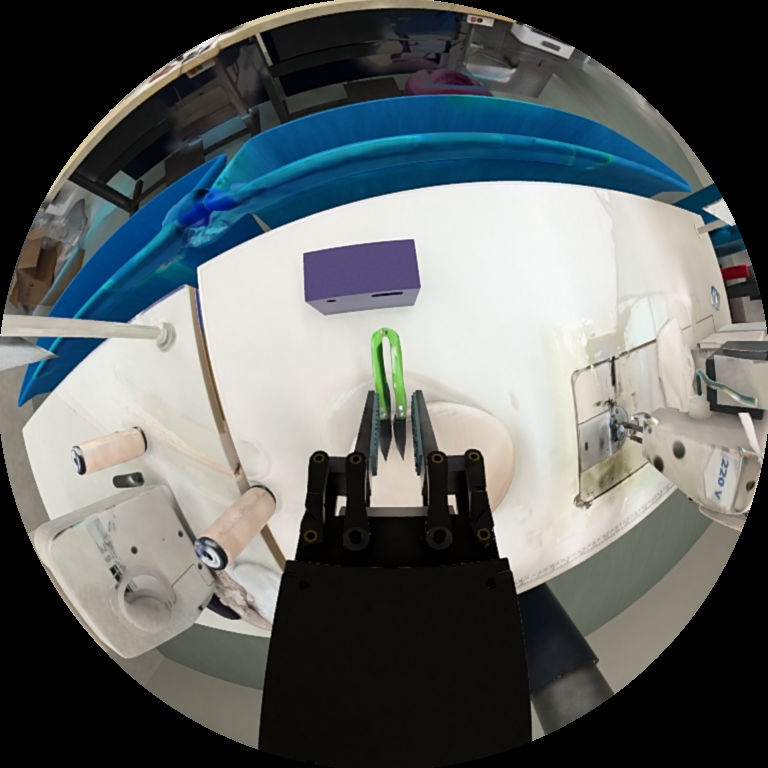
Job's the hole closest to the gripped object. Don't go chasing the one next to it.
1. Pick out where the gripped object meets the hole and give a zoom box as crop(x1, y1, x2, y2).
crop(250, 230, 470, 450)
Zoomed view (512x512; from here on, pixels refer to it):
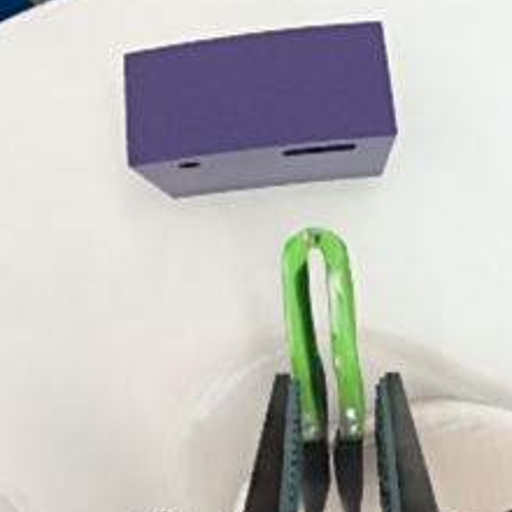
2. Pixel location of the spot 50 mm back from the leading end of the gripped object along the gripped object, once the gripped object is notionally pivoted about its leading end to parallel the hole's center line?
[326, 380]
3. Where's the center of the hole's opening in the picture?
[318, 149]
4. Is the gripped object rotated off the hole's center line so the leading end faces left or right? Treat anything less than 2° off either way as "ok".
ok
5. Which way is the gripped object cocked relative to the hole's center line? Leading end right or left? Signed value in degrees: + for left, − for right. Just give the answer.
+0.3
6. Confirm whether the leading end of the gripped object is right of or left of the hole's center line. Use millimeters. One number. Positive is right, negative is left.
-5.1
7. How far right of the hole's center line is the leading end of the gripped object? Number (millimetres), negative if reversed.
-5.1
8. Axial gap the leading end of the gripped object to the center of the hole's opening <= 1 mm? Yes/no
no
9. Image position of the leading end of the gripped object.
[311, 228]
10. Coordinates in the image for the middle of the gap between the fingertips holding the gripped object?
[338, 407]
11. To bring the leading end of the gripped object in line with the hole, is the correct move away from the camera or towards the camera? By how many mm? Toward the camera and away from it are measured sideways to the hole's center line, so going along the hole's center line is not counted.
Unclear from this view: probably between 5.0 mm towards and 8.0 mm away. I'd look again from closer, or from another side.
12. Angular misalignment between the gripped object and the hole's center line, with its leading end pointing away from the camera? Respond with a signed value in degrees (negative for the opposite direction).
-0.2
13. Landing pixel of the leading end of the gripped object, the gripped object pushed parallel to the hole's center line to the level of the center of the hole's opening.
[303, 153]
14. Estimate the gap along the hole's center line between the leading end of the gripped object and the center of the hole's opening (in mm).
25.6 mm
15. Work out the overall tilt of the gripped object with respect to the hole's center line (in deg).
0.4°
